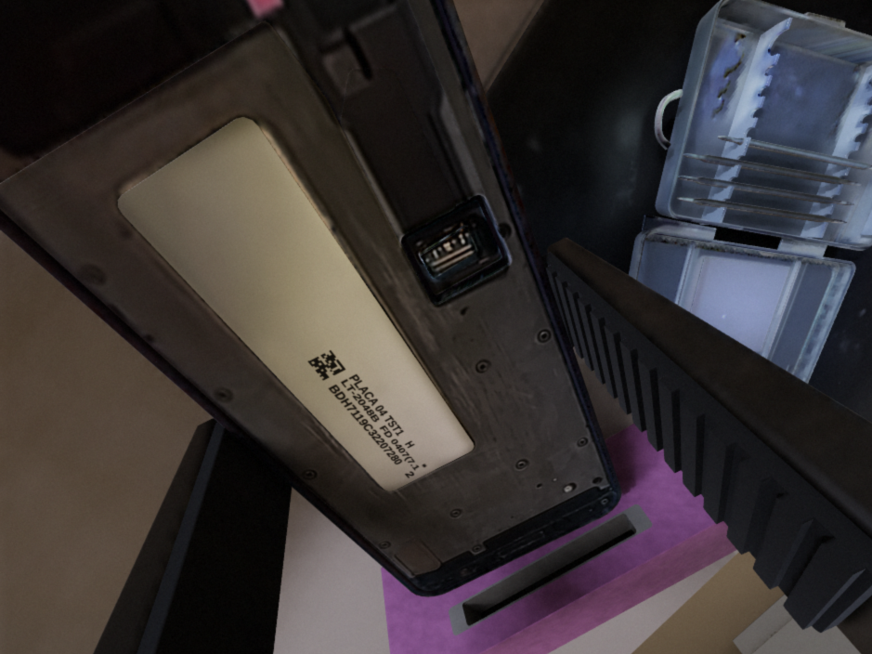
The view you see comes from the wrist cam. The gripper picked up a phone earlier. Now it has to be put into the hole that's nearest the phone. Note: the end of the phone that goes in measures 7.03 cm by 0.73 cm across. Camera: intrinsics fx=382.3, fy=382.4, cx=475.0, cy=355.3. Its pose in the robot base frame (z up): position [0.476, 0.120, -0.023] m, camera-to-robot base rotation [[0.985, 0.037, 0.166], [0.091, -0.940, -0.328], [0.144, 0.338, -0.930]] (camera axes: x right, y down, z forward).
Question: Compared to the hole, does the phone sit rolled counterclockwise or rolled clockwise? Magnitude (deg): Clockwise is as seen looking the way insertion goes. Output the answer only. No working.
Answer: clockwise, 2 degrees
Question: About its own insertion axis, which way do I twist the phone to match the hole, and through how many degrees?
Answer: Counterclockwise, through 2 degrees.
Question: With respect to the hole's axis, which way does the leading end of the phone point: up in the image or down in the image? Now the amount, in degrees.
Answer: down, 9 degrees
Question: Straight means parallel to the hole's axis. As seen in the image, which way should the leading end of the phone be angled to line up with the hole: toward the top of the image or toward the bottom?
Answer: top
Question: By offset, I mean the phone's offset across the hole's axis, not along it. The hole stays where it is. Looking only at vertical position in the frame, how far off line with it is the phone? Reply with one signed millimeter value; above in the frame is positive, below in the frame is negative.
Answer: -1.3 mm
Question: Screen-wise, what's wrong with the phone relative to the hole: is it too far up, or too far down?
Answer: It's too far down on the screen.
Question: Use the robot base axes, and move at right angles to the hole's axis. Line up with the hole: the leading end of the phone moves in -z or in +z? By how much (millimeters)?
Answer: -z, 1.4 mm
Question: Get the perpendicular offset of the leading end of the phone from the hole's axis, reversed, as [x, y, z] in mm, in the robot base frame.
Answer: [-0.6, 0.2, -1.4]
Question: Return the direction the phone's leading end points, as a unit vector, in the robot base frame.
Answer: [0.51, -0.84, -0.18]
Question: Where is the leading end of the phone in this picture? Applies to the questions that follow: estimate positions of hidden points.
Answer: [521, 545]
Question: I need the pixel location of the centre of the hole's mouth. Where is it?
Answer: [546, 569]
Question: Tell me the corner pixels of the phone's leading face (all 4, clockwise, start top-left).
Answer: [432, 577], [604, 493], [616, 511], [435, 599]
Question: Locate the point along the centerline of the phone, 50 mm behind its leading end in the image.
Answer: [454, 446]
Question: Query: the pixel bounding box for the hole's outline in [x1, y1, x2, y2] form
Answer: [461, 512, 637, 627]
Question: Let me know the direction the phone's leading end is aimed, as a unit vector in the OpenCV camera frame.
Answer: [0.40, 0.75, 0.53]
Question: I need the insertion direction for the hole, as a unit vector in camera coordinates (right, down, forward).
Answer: [0.42, 0.65, 0.64]
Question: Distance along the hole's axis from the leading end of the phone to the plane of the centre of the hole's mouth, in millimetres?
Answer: 30.2 mm
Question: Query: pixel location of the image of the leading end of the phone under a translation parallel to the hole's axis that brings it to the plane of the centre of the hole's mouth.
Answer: [549, 572]
